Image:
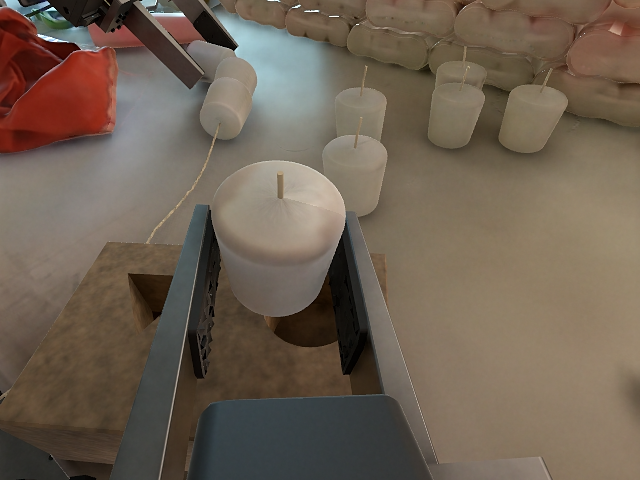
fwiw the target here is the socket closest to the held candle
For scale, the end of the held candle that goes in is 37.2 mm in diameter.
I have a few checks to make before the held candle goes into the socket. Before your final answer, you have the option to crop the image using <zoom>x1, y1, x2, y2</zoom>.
<zoom>170, 120, 500, 450</zoom>
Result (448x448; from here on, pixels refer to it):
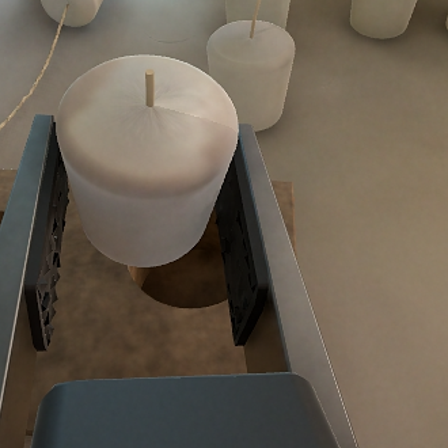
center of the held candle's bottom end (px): (145, 212)
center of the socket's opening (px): (192, 247)
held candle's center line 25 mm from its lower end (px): (147, 155)
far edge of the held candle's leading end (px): (141, 162)
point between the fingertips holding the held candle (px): (144, 160)
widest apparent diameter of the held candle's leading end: 125 px
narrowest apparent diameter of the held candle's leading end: 107 px
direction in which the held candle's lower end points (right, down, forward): [-0.12, 0.60, 0.79]
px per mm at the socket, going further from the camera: 2.9
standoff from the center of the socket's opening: 15 mm
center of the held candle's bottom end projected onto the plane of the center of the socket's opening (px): (150, 243)
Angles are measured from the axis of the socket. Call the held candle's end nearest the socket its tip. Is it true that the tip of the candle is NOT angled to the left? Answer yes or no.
no
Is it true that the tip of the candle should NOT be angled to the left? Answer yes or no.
yes
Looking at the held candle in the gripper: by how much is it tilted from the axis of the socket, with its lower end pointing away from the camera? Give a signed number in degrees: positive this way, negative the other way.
8
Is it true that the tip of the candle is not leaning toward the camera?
Yes
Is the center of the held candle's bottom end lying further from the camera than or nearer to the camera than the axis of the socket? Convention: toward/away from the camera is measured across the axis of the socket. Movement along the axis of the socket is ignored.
further
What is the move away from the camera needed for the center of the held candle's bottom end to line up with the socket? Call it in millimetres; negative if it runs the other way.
-3
